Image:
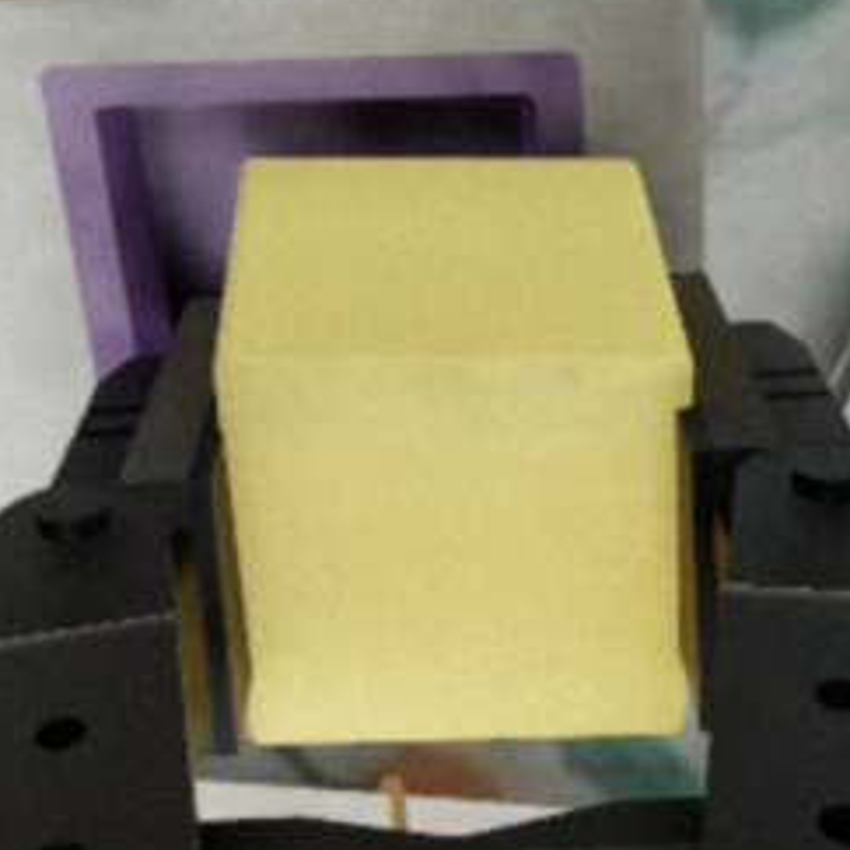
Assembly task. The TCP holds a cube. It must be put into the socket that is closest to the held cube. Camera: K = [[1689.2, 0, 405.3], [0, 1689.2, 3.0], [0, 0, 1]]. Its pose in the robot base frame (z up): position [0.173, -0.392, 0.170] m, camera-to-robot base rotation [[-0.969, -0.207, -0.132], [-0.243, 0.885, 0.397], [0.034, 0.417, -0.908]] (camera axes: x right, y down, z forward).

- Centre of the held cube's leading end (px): (449, 327)
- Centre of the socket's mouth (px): (336, 284)
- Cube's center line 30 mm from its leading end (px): (457, 529)
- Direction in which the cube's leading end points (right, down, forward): [0.00, -0.35, 0.94]
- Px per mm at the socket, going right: 10.4
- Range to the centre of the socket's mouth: 16.5 cm
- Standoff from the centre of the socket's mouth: 3 mm
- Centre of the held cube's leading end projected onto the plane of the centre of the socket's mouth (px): (447, 307)
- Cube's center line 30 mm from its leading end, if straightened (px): (471, 551)
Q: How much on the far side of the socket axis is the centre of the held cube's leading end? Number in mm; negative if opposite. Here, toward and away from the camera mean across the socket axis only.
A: 3
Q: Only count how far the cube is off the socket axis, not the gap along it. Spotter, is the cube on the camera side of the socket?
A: No
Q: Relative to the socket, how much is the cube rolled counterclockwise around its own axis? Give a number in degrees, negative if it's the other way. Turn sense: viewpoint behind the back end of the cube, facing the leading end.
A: -1
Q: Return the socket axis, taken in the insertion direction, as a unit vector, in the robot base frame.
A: [0.00, 0.00, -1.00]
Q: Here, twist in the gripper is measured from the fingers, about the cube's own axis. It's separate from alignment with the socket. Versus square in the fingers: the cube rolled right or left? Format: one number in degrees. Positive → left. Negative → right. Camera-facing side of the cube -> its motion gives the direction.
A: -1
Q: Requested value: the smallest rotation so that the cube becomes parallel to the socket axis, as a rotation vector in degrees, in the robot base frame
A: [-4, -3, 0]
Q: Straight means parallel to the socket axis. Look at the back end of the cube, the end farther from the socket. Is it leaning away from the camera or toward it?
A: Toward it
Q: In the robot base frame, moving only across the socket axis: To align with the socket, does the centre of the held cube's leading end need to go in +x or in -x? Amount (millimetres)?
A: +x, 11 mm
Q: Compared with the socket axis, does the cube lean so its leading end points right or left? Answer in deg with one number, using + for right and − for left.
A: 2
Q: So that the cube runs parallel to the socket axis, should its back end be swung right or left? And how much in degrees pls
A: Right, 2°
